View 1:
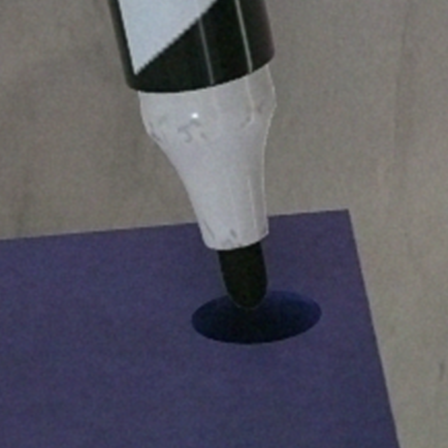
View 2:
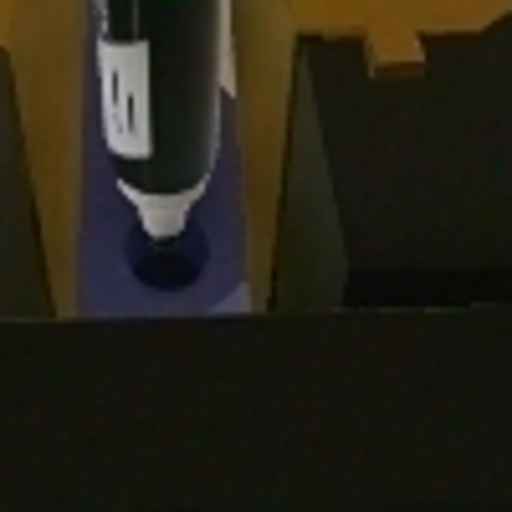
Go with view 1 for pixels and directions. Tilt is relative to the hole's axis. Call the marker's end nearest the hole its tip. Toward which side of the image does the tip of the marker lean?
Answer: Right
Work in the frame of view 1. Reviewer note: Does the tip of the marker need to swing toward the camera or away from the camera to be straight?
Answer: The tip needs to swing 4° away from the camera.
